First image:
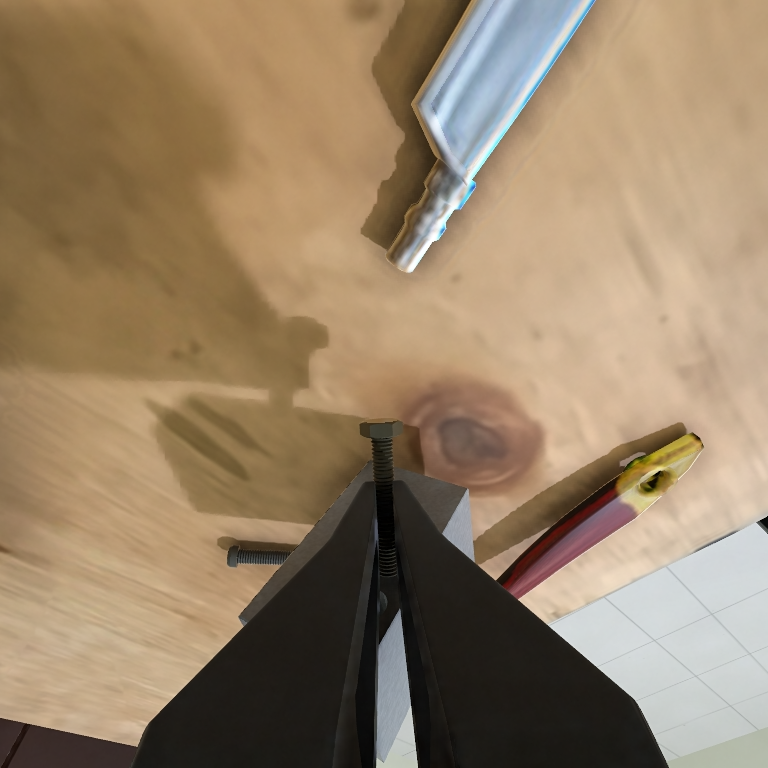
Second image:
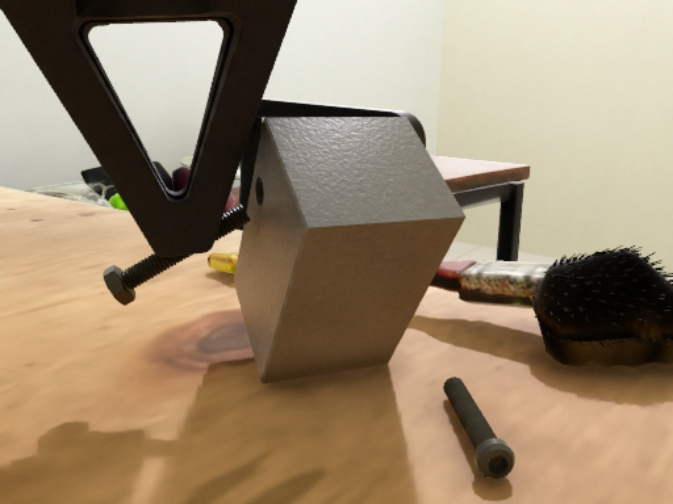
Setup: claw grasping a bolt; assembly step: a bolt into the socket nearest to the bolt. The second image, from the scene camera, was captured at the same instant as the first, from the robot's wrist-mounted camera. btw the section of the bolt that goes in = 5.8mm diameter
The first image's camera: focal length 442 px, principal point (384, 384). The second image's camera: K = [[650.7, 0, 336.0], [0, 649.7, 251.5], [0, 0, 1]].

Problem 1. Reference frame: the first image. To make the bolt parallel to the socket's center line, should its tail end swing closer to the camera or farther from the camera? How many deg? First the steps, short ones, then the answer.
If it were straight, the bolt would be seen about 36° from end-on
It's seen about 64° from end-on
Its tail end leans 64 - 36 = 28° farther from the camera, so its leading end points closer to the camera
=> closer, 28°
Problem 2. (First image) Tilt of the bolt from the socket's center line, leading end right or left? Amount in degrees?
left, 12°
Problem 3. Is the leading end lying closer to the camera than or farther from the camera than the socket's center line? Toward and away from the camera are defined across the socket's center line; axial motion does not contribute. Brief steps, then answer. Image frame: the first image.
The first image: leading end at (388, 572), socket at (372, 603)
The second image: leading end at (245, 212), socket at (259, 191)
Let g be the gap along the axis, d the offset away from the first image's camera, and s the offset to the right in the first image
s ≈ 6.2 mm
In the first image it looks 5.7 mm out along the axis: 0.55 g + 0.83 d - 0.04 s = 5.7
In the second image it looks 4.1 mm out along the axis: 0.96 g - 0.01 d + 0.27 s = 4.1
Solving: g = 2.6 mm, d = 5.5 mm
=> farther
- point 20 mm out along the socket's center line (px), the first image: (357, 554)
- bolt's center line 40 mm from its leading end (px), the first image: (381, 424)
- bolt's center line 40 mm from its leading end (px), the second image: (116, 286)
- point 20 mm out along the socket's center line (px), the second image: (183, 194)
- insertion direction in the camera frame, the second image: [0.92, -0.08, 0.37]
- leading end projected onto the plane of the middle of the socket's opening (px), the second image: (254, 211)
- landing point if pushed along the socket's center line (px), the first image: (389, 578)
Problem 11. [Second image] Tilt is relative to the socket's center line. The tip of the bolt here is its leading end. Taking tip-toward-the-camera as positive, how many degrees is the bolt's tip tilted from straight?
13 degrees
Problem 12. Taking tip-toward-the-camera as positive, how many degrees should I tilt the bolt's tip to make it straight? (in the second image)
-13 degrees
